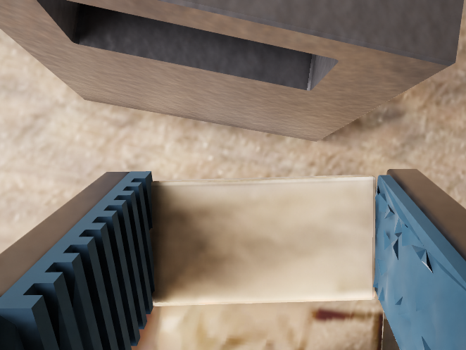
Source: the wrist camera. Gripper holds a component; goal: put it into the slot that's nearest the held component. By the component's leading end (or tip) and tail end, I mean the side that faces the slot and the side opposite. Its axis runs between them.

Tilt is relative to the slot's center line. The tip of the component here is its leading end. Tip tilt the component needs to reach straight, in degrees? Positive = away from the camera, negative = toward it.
+5°

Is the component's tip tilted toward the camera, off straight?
Yes.

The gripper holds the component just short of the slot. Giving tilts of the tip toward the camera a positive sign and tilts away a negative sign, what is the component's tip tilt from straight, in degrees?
+5°

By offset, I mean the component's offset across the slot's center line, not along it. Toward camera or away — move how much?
11.5 mm toward the camera.

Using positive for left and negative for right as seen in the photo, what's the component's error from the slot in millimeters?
-15.7 mm

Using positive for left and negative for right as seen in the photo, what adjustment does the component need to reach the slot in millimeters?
+15.7 mm

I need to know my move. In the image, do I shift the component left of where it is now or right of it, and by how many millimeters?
Left of it, 15.7 mm

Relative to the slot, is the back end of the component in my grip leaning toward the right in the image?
Yes

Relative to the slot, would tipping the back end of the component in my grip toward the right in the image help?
No

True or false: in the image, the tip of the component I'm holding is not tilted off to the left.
False
